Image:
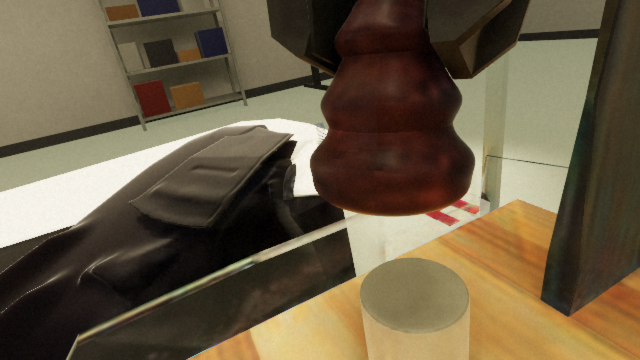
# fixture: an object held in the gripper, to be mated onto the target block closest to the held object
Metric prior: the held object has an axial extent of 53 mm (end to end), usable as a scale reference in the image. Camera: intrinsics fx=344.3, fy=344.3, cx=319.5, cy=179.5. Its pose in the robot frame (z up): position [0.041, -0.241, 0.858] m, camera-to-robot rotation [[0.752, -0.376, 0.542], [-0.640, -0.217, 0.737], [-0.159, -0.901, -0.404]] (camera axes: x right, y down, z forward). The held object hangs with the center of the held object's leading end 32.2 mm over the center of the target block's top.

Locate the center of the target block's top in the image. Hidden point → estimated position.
(412, 289)
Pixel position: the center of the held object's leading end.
(388, 194)
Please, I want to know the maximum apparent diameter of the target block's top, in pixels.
110 px
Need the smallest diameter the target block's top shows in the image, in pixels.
76 px
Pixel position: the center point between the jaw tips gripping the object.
(382, 63)
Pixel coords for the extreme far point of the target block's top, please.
(408, 255)
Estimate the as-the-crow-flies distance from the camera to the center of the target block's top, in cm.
10.0 cm
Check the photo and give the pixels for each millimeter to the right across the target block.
3.8
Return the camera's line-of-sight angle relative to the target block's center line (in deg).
47.5 degrees
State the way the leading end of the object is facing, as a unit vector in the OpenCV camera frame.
[0.06, 0.96, 0.28]
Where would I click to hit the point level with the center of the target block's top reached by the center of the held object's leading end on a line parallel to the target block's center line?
(398, 305)
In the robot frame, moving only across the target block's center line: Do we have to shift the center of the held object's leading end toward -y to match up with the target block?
No
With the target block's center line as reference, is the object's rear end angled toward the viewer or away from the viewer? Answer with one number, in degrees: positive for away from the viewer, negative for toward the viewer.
9.0
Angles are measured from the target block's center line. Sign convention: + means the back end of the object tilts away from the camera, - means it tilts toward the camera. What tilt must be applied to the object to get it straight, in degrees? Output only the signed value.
-9.0
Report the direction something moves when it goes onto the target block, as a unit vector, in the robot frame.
[0.00, 0.00, -1.00]
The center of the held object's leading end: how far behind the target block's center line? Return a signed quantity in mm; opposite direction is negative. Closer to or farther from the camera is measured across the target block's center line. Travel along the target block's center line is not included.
-6.0
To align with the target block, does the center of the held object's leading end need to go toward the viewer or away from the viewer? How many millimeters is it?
Away, 6.0 mm
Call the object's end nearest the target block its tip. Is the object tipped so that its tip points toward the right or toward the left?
Its tip points toward the left.
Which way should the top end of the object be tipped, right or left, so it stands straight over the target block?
It should be tipped left.
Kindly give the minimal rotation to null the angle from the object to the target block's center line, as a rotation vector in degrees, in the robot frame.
[2, -10, 0]
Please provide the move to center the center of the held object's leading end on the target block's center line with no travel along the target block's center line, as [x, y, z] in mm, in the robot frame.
[7.0, 0.9, 0.0]
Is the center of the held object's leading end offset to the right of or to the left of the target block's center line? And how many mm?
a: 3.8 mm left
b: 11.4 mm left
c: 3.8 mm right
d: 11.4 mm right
a
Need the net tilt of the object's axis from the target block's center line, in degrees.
10.0 degrees
